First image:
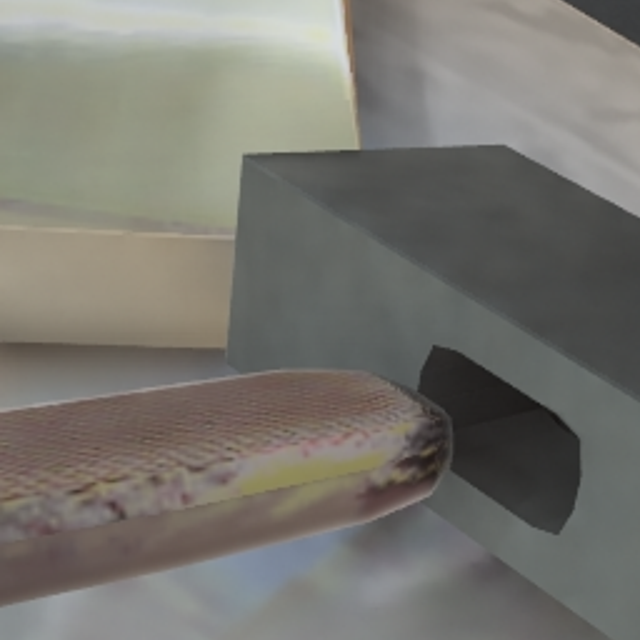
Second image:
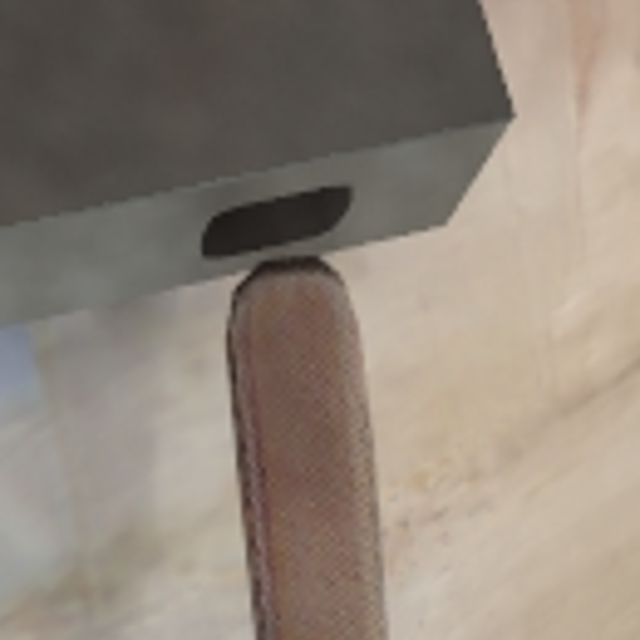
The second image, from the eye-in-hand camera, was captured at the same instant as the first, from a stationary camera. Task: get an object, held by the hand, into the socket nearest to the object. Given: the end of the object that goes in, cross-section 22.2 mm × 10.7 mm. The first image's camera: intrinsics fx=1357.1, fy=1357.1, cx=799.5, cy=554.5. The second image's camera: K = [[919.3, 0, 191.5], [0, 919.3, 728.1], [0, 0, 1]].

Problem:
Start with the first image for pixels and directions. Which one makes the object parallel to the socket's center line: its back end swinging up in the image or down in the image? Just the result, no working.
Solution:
Down
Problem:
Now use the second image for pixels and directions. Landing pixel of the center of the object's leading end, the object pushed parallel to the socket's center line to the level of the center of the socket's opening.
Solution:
(271, 214)
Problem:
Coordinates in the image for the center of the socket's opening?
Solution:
(276, 223)
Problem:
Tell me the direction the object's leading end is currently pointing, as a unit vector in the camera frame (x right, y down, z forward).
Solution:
[-0.07, -1.00, -0.02]
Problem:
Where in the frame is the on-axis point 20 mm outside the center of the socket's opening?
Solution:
(310, 337)
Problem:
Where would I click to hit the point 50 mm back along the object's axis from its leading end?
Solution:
(308, 575)
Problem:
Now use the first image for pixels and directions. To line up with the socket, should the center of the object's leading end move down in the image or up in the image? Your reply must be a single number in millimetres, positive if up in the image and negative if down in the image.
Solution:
-3.1
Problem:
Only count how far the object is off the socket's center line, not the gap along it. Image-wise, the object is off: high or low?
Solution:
High
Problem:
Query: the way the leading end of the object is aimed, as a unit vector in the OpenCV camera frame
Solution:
[0.73, -0.22, 0.64]
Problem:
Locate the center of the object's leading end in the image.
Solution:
(426, 426)
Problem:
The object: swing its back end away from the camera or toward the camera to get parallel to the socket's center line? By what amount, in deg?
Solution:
Toward, 12 deg
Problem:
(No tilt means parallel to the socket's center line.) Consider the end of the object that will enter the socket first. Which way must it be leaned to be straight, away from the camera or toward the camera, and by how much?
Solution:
Away from the camera, 12°
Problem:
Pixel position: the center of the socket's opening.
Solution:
(495, 439)
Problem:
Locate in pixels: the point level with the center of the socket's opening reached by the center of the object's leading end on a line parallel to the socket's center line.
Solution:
(491, 410)
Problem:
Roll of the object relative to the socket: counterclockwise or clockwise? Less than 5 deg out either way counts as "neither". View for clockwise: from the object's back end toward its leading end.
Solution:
Counterclockwise
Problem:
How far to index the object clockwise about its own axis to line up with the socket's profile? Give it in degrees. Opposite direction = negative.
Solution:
9
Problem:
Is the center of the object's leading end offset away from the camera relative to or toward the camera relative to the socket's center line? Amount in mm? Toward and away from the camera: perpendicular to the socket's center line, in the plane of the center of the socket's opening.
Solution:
Toward, 0.7 mm
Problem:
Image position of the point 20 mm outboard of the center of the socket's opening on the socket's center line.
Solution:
(346, 478)
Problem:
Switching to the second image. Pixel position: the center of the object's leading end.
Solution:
(287, 267)
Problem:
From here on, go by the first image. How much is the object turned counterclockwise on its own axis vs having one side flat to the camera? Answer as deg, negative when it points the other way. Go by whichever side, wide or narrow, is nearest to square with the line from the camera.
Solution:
-25
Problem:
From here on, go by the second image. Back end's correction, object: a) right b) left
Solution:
a
